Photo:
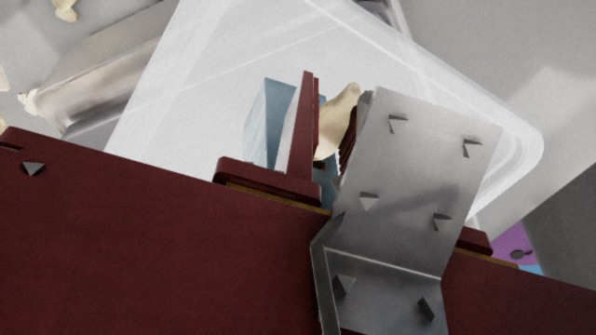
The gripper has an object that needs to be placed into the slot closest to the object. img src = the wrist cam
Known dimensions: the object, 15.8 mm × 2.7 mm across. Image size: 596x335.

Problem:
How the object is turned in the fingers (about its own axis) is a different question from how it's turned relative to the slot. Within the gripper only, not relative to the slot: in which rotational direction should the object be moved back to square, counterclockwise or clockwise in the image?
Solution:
Clockwise

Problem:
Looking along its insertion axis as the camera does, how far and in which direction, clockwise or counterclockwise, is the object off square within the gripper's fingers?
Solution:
It's 12° counterclockwise off square in the fingers.

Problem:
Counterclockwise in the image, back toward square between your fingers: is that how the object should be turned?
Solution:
No

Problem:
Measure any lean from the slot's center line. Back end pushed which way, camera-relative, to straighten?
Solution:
Toward the camera.

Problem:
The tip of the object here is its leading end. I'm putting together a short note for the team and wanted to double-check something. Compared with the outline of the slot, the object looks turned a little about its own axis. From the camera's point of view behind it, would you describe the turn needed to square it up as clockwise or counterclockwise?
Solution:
Clockwise

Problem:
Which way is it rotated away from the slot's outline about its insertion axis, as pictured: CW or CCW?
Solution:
CCW

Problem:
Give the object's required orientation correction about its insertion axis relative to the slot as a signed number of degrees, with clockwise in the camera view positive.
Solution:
5°

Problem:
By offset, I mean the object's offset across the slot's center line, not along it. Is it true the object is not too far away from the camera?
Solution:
No

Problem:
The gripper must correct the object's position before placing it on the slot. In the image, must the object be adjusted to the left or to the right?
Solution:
To the left
